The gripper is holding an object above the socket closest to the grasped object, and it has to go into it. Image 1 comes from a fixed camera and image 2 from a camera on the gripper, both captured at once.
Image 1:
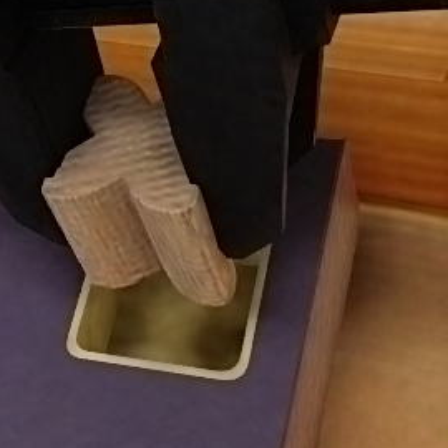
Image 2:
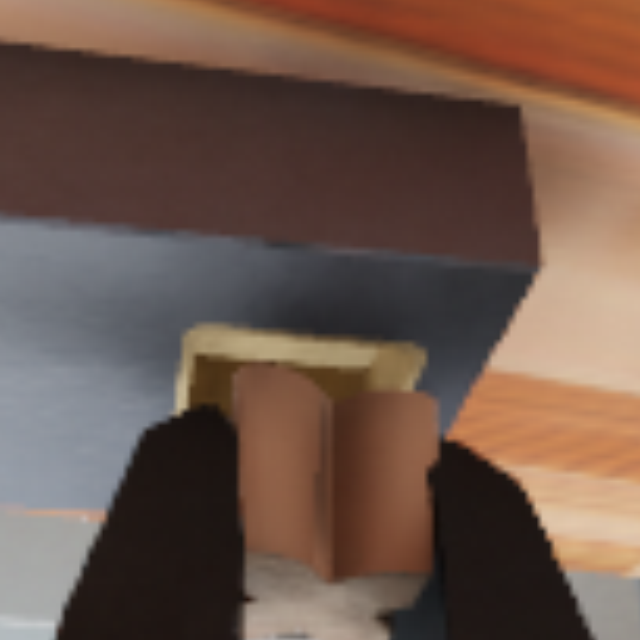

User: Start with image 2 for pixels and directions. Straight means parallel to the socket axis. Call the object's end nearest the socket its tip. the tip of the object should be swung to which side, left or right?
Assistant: left
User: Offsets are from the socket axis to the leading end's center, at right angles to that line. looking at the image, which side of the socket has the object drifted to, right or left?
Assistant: right
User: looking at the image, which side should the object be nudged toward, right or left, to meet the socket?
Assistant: left
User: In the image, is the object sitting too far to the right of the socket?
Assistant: Yes
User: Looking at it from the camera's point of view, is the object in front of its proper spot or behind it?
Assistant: front
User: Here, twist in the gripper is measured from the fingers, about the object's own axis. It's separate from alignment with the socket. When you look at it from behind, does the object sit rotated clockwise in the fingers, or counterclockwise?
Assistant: clockwise
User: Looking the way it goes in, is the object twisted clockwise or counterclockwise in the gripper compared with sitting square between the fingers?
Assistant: It's twisted clockwise in the gripper.
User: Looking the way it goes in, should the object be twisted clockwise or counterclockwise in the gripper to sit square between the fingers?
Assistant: It should be twisted counterclockwise in the gripper.
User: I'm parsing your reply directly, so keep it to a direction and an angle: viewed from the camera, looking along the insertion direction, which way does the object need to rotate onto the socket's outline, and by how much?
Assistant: counterclockwise 5°
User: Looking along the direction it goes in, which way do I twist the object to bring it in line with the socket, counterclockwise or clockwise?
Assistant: Twist it 5° counterclockwise.
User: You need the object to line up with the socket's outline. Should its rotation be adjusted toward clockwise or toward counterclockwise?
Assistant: It should be adjusted toward counterclockwise.
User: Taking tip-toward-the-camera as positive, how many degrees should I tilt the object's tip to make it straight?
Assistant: 4 degrees
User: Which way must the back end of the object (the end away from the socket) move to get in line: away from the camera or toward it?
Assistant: Away from the camera
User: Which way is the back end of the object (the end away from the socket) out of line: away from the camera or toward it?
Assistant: Toward it
